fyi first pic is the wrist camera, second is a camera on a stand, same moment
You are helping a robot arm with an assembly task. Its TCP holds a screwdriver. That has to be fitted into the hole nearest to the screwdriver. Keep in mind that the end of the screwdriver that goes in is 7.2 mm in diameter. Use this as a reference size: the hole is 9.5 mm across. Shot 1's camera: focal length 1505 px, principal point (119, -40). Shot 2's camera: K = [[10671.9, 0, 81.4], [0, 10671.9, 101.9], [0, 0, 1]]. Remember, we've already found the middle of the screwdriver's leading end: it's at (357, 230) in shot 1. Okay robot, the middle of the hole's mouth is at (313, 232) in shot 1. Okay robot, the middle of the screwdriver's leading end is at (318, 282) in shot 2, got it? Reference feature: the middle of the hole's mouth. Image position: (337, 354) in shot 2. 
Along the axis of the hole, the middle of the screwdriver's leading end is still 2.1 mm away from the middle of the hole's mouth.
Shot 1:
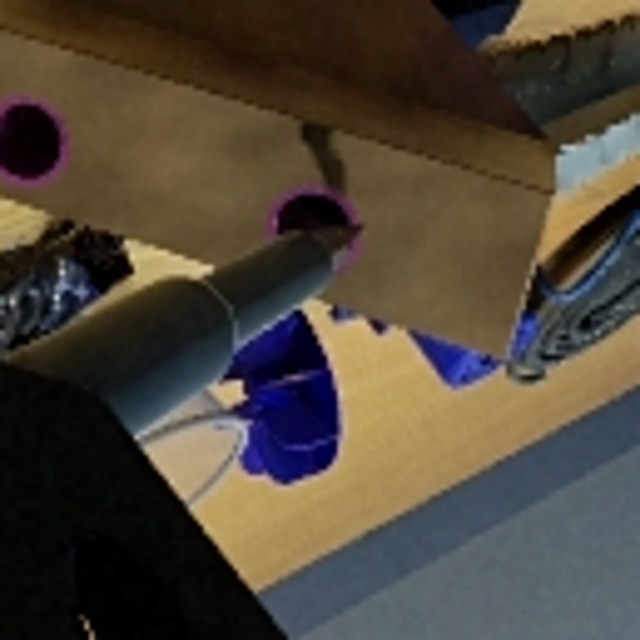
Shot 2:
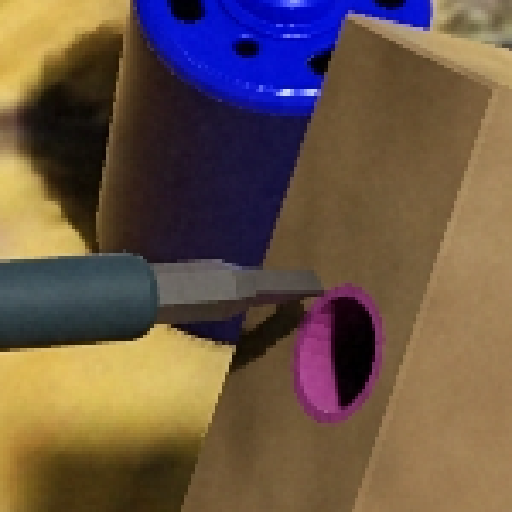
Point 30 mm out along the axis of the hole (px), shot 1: (274, 322)
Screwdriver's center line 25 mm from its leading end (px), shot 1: (278, 277)
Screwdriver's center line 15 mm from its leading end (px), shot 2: (164, 294)
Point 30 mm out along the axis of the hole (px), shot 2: (50, 293)
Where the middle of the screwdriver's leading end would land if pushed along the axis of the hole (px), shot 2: (338, 286)
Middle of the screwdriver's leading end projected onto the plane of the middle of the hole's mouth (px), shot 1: (359, 225)
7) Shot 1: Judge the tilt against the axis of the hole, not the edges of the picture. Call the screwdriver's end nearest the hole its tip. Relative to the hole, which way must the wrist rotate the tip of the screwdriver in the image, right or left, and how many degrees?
Left, 14 degrees
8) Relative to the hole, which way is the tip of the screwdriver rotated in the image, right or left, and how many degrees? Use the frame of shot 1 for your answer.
Right, 14 degrees
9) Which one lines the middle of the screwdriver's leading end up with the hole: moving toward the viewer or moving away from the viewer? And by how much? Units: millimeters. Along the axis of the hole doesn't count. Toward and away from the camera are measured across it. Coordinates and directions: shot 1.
3.0 mm away
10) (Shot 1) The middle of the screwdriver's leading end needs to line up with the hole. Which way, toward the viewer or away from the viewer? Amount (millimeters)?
3.0 mm away
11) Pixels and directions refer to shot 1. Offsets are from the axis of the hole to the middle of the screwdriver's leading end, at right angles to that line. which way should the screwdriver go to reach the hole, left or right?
left
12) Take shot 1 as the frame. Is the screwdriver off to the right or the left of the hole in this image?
The right
